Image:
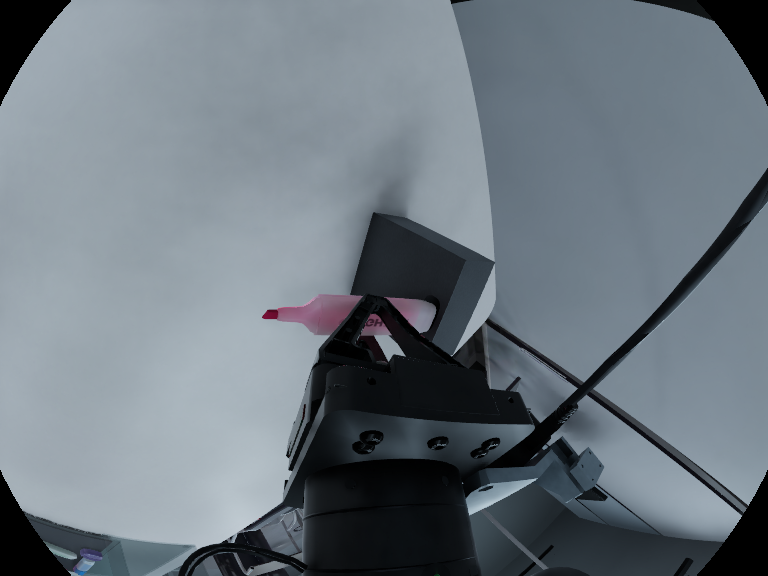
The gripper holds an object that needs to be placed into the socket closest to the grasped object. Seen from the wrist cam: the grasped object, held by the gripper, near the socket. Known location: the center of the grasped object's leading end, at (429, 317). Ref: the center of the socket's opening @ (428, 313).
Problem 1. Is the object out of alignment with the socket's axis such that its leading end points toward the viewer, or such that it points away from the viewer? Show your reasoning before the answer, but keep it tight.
If it were straight, the object would be seen about 40° from end-on
It's seen about 49° from end-on
Its tail end leans 49 - 40 = 9° away from the viewer, so its leading end points toward the viewer
Answer: Toward
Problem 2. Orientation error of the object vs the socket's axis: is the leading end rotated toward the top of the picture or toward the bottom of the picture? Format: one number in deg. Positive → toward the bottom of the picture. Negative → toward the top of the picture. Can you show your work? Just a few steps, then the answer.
Leading end at (429, 317)
50 mm back along its center line: (364, 316)
If it were straight, that would be at (372, 327)
The difference has a component of 11.9 px toward the top of the picture
At about 1.72 px/mm, that's 11.9 / 1.72 = 6.9 mm
Its tail end leans asin(6.9 / 50) = 8° that way, so its leading end points toward the bottom of the picture
Answer: 8
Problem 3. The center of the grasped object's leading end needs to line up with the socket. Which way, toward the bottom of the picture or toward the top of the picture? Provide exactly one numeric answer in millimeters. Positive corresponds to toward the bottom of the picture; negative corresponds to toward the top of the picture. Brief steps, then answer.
Leading end at (429, 317), socket at (428, 313)
Gap along the axis ≈ 2.4 mm
Pushed straight in, it lands at (431, 317)
Its miss has a component of 4.3 px toward the bottom of the picture
Scale that way ≈ 1.44 px/mm
Offset = 4.3 / 1.44 = 3.0 mm
Answer: -3.0
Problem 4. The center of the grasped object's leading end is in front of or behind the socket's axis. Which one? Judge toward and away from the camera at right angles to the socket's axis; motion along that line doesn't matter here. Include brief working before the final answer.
Leading end at (429, 317), socket at (428, 313)
Gap along the axis ≈ 2.4 mm
Pushed straight in, it lands at (431, 317)
Its miss has a component of 2.3 px toward the viewer
Scale that way ≈ 1.1 px/mm
Offset = 2.3 / 1.1 = 2.1 mm
Answer: In front
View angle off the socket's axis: 40°
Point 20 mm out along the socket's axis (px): (408, 316)
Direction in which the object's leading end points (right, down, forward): [0.84, 0.07, 0.53]
